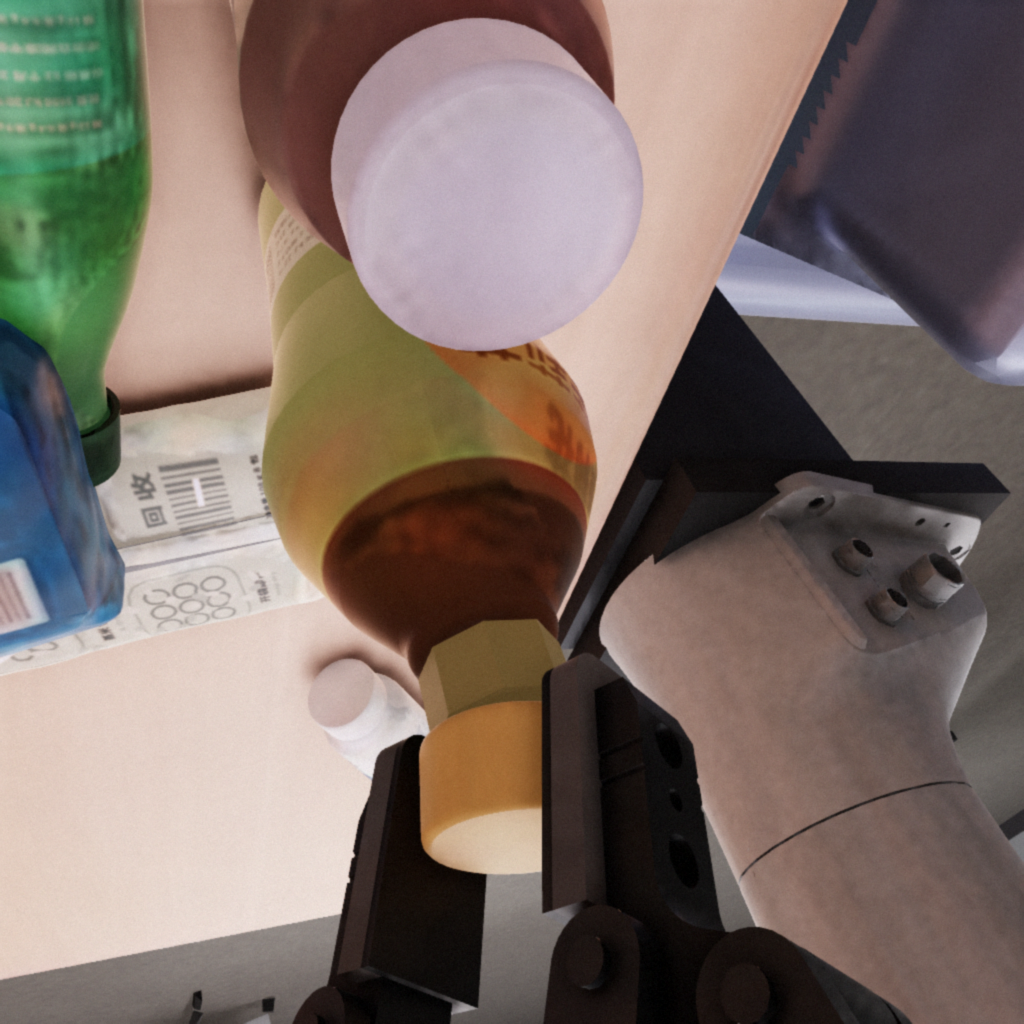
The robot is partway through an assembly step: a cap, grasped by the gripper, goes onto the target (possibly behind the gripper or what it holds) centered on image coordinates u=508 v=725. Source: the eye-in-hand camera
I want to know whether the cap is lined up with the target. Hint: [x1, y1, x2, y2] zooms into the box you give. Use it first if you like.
[350, 590, 660, 900]
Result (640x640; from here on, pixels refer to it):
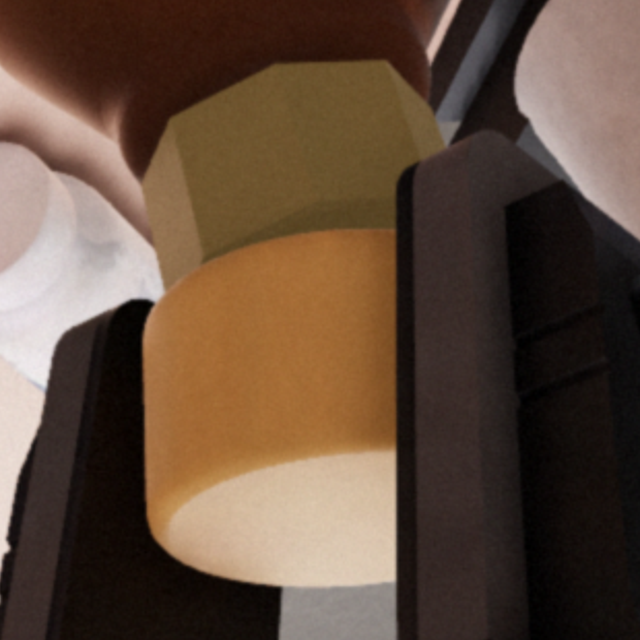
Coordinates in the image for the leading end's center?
[338, 316]
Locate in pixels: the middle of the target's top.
[326, 280]
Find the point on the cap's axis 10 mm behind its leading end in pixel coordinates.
[348, 440]
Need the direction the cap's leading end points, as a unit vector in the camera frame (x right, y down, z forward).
[-0.07, -0.75, 0.66]
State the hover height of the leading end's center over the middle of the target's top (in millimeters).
3
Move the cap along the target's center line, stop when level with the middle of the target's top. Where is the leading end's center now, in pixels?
[327, 278]
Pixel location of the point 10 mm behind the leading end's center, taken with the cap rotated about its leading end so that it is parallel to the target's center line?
[373, 435]
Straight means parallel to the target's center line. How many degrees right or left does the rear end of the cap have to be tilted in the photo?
11° right.
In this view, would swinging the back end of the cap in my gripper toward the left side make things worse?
Yes
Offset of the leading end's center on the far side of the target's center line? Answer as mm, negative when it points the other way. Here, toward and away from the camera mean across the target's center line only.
0
